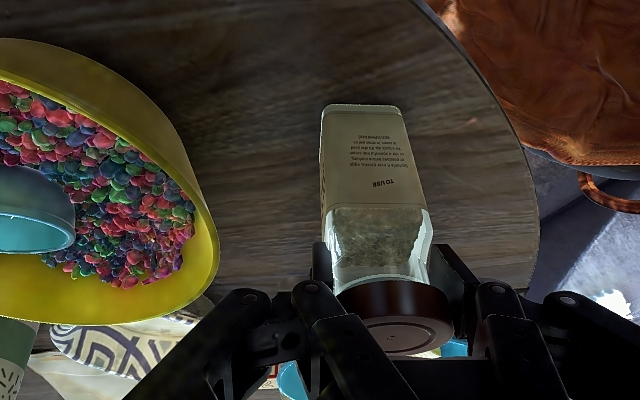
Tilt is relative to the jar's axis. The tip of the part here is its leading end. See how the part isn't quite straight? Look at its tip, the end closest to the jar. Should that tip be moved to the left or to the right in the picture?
Left
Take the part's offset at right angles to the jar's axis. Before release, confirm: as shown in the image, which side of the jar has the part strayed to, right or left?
Right
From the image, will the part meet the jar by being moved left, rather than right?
Yes
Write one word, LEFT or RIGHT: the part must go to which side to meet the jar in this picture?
LEFT
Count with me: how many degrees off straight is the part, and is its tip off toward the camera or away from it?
4 degrees, toward the camera.
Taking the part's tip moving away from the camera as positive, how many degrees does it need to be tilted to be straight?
4°
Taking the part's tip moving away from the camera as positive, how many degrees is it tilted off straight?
-4°
